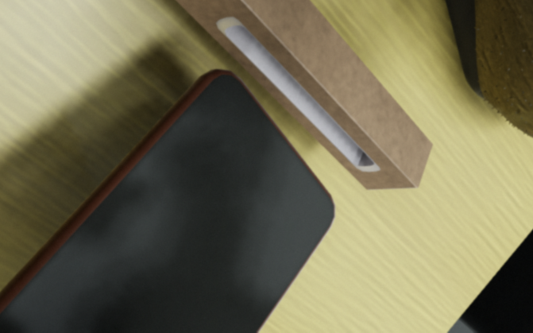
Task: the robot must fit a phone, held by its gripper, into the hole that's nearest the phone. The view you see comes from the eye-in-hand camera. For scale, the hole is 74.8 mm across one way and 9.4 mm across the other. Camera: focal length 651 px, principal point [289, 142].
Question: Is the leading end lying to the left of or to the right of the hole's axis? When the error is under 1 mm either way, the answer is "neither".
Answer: Left
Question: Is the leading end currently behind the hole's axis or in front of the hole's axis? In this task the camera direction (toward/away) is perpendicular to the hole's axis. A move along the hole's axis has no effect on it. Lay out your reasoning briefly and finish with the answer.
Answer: Leading end at [283, 138], hole at [304, 102]
Gap along the axis ≈ 8.5 mm
Pushed straight in, it lands at [292, 119]
Its miss has a component of 20.4 px away from the viewer
Scale that way ≈ 1.46 px/mm
Offset = 20.4 / 1.46 = 14.0 mm
Final answer: Behind
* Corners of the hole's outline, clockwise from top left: [220, 30], [240, 23], [376, 165], [356, 166]
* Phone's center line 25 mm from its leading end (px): [240, 192]
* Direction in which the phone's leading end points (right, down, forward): [0.55, -0.71, 0.44]
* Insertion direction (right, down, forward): [0.37, -0.81, 0.46]
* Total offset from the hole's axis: 14.1 mm
